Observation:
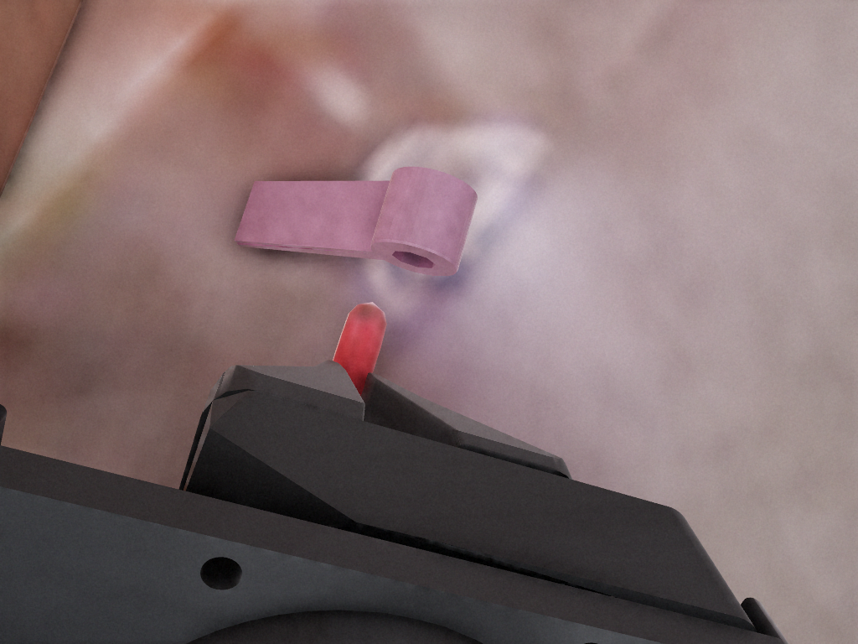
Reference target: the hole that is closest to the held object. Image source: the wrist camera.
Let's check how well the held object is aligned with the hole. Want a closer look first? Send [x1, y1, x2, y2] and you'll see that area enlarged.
[270, 180, 500, 410]
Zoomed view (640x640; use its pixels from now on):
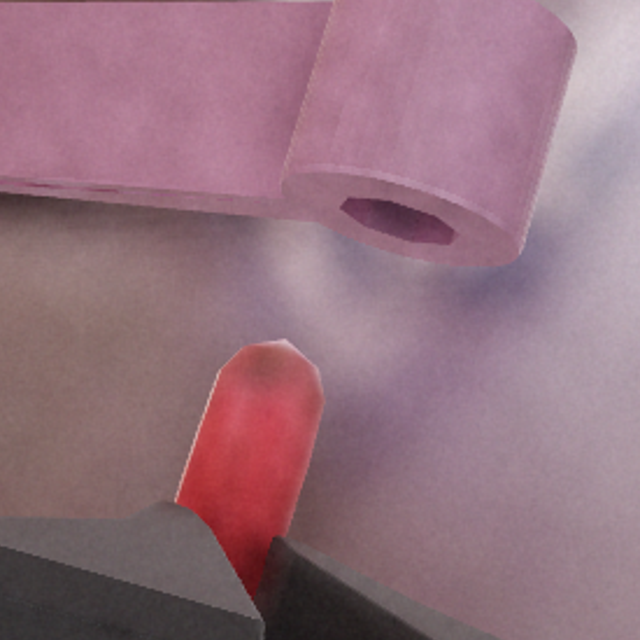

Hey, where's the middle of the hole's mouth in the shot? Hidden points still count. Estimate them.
[399, 221]

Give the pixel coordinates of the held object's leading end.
[284, 338]

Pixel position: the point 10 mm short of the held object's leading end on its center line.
[251, 452]

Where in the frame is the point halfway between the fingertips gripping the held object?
[203, 587]

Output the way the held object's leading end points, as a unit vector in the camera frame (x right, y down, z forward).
[0.27, -0.96, 0.07]

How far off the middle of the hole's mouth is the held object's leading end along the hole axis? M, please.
0.013 m

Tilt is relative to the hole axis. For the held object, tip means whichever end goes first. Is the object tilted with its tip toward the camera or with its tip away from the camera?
It's tilted 7° with its tip toward the camera.
